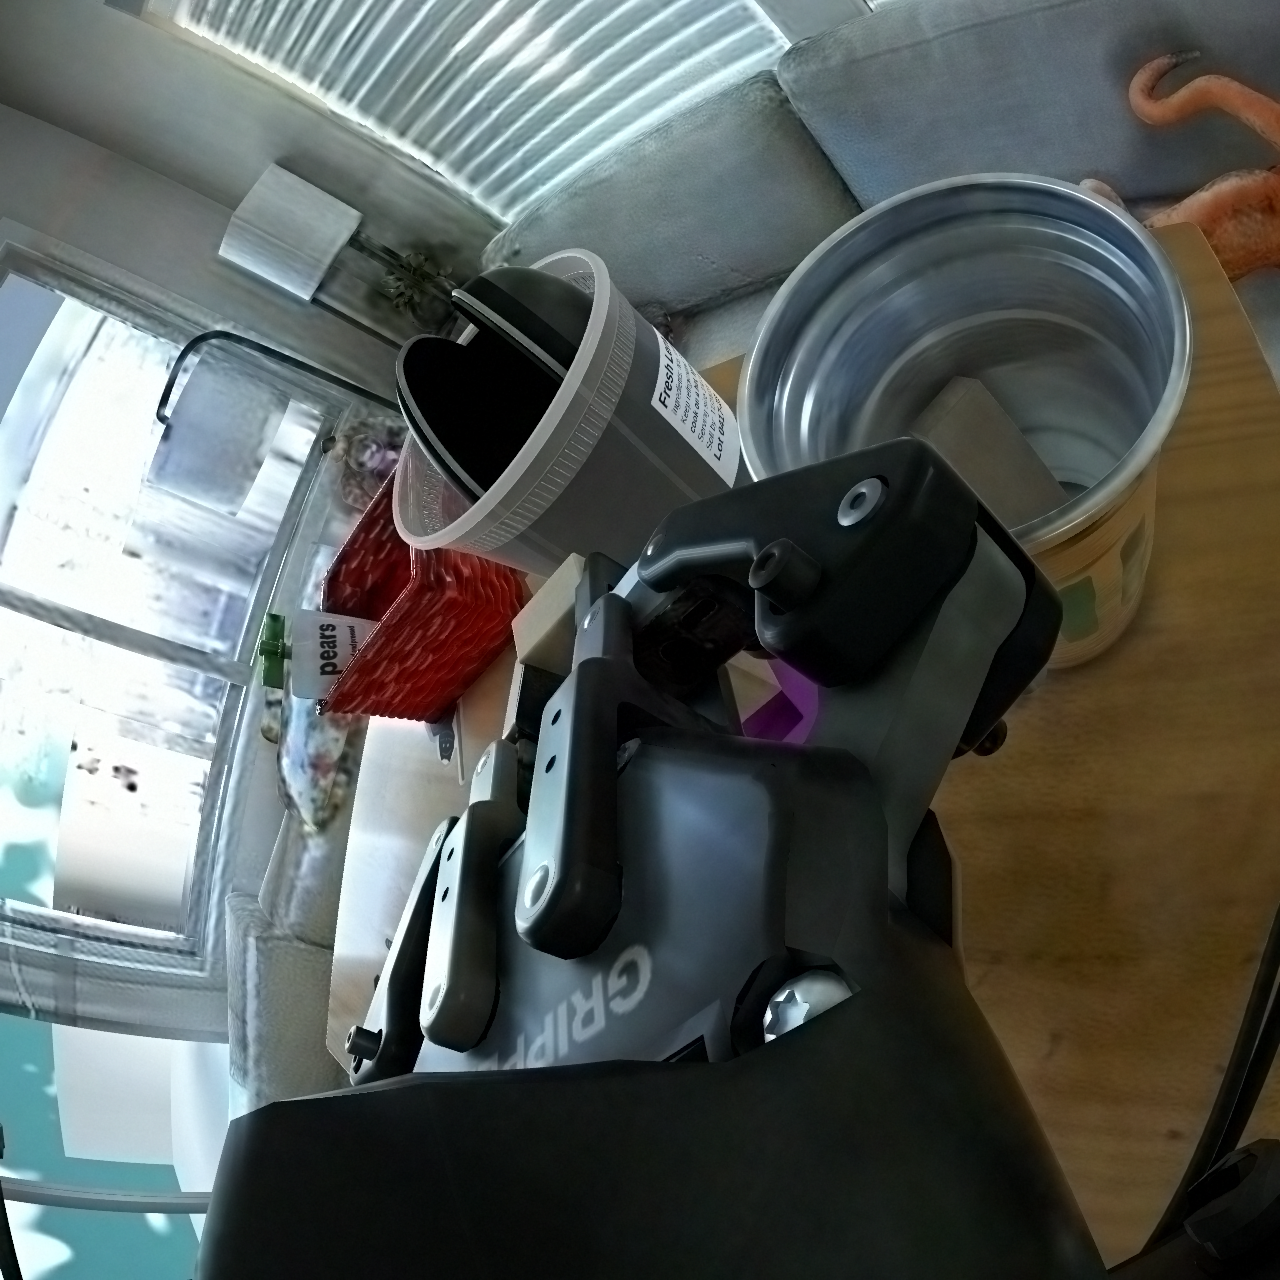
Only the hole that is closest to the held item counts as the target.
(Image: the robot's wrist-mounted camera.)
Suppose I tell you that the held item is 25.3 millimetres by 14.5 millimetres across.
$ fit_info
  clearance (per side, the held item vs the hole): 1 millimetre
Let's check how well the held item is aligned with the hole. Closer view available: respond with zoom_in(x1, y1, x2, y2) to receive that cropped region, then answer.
zoom_in(490, 460, 990, 960)
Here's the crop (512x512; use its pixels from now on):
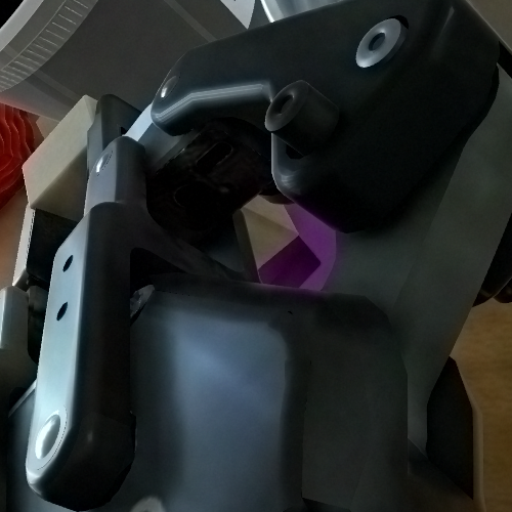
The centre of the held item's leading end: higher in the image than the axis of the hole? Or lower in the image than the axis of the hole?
higher
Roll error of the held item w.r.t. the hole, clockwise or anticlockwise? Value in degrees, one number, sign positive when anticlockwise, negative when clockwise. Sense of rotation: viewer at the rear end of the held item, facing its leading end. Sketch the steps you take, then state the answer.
Across its leading end, its midline runs from [229, 267] to [290, 216]
Matched to the hole, that would run from [232, 272] to [287, 211]
So it's rolled about 10° clockwise
So: -10
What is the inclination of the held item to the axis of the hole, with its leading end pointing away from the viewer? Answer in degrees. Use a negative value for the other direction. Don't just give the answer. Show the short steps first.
If it were straight, the held item would be seen about 37° from end-on
It's seen about 41° from end-on
Its rear end leans 41 - 37 = 4° away from the viewer, so its leading end points toward the viewer
So: -4
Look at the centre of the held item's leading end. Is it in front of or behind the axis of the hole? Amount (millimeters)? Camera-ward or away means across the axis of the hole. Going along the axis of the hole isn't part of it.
in front, 7.2 mm
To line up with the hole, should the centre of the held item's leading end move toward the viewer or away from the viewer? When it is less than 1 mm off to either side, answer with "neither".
away
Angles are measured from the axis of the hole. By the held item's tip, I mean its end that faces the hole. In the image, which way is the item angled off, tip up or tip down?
Tip down
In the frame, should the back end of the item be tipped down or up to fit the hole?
down
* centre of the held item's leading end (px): [259, 242]
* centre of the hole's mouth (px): [280, 275]
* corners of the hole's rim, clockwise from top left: [294, 230], [321, 263], [266, 320], [242, 286]
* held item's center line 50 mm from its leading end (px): [138, 188]
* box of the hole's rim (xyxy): [242, 230, 321, 320]
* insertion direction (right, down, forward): [0.67, 0.29, 0.68]
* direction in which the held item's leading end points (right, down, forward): [0.71, 0.33, 0.63]
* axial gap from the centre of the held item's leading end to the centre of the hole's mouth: 27.8 mm
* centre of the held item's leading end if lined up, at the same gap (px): [233, 258]
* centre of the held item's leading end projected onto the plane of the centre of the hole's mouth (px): [305, 261]
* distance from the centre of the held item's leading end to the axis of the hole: 10.3 mm
